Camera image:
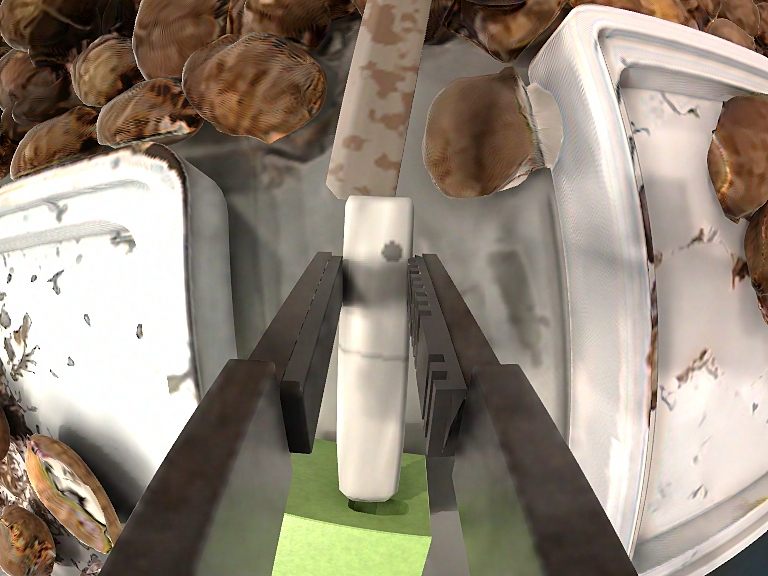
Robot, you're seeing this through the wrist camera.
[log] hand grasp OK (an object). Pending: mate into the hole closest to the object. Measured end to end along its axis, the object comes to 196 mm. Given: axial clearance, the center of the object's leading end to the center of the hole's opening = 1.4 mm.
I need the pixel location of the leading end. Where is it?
[368, 497]

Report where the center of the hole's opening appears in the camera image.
[378, 506]

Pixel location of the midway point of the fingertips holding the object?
[376, 277]

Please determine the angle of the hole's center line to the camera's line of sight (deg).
54 deg

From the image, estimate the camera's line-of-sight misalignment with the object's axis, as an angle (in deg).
42 deg

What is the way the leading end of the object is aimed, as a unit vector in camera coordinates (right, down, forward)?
[-0.05, 0.96, 0.27]

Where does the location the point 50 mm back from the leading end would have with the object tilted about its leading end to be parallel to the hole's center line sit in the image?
[388, 361]

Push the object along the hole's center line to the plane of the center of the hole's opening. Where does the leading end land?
[367, 501]

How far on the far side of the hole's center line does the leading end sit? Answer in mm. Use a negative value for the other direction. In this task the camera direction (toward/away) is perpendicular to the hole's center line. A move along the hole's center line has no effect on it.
1.9

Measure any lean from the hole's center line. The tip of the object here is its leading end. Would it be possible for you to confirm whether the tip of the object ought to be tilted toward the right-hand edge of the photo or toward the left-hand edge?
It ought to be tilted toward the left-hand edge.

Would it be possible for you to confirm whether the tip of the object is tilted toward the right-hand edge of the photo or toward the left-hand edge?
It is tilted toward the right-hand edge.

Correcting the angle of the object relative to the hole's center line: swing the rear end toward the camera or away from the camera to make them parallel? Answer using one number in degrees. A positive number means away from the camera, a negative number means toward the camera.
13

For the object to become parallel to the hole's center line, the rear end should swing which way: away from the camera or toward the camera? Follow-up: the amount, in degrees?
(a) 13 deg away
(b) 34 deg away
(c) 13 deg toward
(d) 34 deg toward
a
